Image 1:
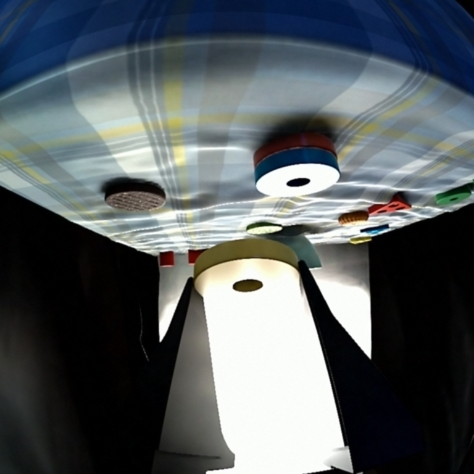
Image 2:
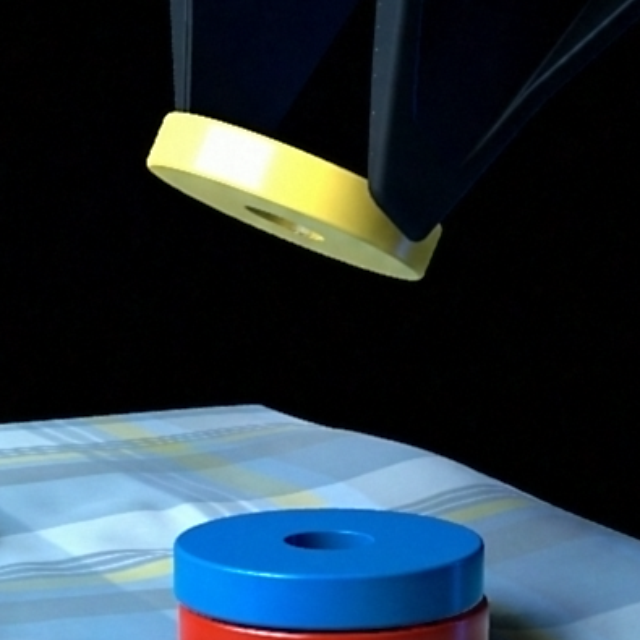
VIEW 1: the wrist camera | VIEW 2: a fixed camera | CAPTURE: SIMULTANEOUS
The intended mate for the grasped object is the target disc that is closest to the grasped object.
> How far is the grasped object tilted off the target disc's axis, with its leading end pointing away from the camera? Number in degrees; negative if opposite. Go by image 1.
26
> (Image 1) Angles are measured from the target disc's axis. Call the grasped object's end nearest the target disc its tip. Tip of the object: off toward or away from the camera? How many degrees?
Away, 26°
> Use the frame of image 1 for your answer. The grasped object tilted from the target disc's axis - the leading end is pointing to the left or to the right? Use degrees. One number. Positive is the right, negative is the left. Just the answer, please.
-3
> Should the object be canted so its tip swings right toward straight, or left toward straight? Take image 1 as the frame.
Right
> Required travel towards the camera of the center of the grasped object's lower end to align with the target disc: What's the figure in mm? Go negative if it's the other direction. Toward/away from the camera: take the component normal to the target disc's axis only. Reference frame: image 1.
-14.8
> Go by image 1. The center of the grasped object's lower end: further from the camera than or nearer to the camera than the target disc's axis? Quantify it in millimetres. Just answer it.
nearer, 14.8 mm
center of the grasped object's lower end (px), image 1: [246, 268]
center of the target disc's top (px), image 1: [298, 182]
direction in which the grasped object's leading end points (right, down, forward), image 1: [-0.05, -0.80, 0.59]
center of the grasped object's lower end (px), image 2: [283, 223]
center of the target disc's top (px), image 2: [328, 539]
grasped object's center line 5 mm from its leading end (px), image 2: [296, 192]
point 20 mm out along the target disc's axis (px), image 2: [328, 403]
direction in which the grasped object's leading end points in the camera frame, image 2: [-0.38, 0.92, -0.03]
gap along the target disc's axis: 41.7 mm
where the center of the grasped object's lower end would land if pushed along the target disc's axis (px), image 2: [284, 494]
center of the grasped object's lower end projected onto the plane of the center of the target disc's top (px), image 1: [238, 178]
